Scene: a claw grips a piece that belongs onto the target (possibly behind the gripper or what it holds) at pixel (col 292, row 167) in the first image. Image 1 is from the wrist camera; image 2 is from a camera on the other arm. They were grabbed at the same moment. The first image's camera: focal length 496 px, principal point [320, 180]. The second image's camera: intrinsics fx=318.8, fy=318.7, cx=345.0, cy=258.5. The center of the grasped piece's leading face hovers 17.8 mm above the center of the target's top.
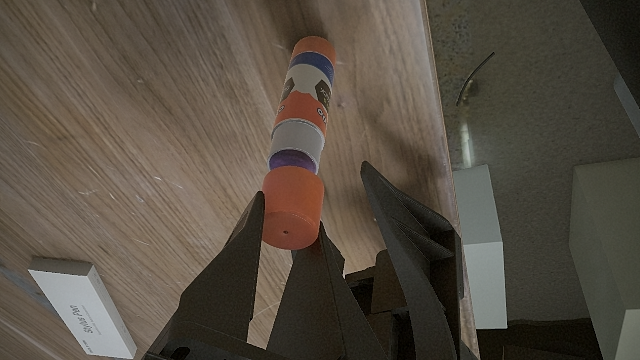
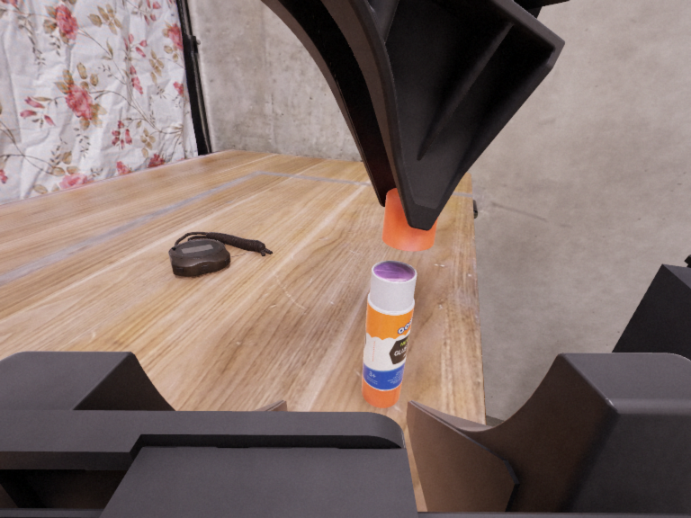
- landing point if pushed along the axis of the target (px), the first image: [298, 159]

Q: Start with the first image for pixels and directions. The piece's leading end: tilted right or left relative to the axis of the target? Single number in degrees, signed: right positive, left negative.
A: -1
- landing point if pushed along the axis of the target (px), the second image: [403, 268]
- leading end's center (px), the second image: [407, 239]

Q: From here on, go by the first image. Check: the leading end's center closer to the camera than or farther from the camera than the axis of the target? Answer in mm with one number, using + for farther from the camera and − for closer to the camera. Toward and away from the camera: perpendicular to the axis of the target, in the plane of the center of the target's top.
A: -5.7
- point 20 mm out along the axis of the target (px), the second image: [398, 237]
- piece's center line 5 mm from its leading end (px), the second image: [408, 230]

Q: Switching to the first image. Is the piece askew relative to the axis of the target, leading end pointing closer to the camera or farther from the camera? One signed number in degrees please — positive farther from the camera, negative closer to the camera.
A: -1
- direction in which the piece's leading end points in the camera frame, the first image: [0.09, -0.73, 0.68]
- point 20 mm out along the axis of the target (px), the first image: [286, 198]
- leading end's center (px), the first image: [293, 187]
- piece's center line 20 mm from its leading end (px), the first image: [287, 223]
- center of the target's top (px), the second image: [394, 270]
